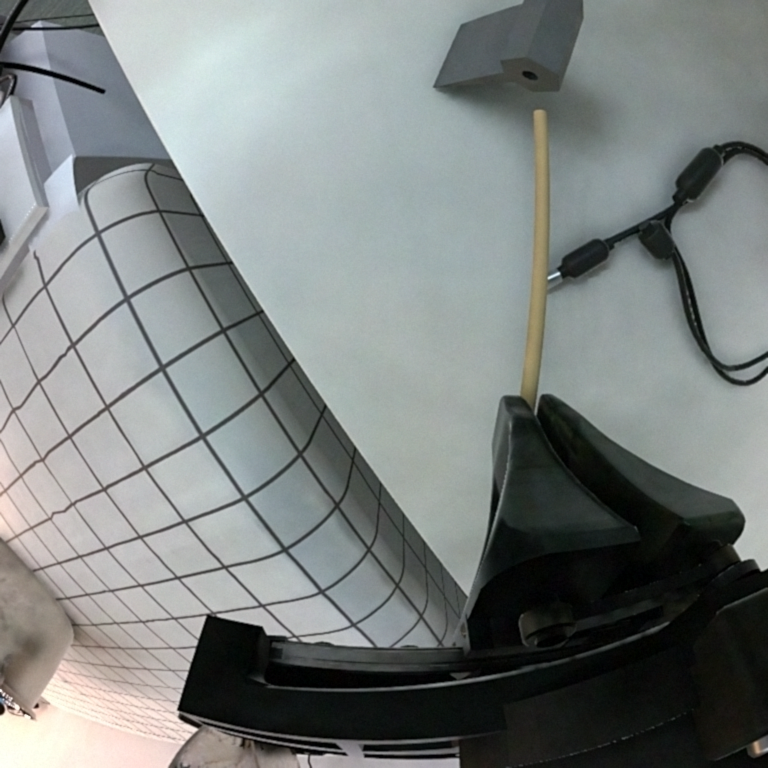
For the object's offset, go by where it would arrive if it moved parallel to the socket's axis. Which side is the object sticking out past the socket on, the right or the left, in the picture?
right
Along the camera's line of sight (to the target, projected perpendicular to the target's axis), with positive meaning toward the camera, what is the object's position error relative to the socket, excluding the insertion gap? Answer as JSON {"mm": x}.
{"mm": -5.7}
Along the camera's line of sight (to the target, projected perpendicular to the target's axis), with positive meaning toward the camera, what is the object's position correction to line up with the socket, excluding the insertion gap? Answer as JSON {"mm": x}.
{"mm": 5.7}
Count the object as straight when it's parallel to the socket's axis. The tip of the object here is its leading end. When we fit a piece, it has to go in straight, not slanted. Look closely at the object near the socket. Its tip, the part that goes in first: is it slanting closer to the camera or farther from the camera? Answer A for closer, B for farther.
B
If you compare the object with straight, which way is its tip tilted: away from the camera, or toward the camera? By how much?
Away from the camera, 3.5 degrees
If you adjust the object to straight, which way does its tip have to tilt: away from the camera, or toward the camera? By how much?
Toward the camera, 3.5 degrees
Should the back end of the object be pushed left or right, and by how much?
Left, 18.7°
